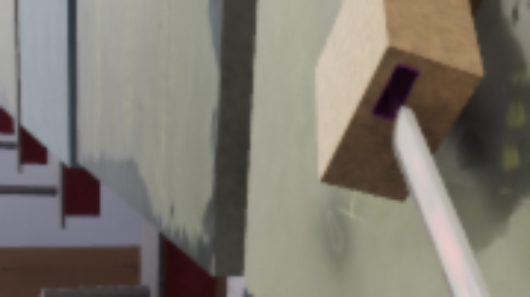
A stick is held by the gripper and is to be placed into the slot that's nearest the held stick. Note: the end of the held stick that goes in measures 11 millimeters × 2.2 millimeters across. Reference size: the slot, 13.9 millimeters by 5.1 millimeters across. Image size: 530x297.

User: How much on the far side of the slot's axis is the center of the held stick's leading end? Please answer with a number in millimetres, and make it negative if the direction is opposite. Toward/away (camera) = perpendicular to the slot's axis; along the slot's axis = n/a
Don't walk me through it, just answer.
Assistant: 0
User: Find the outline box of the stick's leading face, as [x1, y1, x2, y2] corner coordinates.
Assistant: [390, 102, 407, 138]
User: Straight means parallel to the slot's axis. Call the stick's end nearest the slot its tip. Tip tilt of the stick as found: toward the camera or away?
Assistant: As found, the tip is tilted 1.6° away from the camera.
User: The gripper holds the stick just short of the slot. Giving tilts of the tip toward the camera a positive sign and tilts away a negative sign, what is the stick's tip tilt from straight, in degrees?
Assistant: -1.6°
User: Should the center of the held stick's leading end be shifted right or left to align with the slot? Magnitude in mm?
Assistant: 0 mm
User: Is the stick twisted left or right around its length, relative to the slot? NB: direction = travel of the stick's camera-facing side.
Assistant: left
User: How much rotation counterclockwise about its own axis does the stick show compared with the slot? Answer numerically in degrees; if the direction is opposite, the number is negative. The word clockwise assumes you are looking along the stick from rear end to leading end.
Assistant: 12.0
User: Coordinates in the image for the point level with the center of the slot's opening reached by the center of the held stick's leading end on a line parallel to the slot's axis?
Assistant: [395, 92]
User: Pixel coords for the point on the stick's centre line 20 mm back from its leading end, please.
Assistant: [425, 186]
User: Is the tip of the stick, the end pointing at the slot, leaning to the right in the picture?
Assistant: No
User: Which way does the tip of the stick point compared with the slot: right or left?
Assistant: Left
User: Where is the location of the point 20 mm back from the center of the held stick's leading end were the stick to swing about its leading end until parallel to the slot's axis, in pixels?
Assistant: [406, 191]
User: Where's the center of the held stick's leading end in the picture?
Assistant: [398, 121]
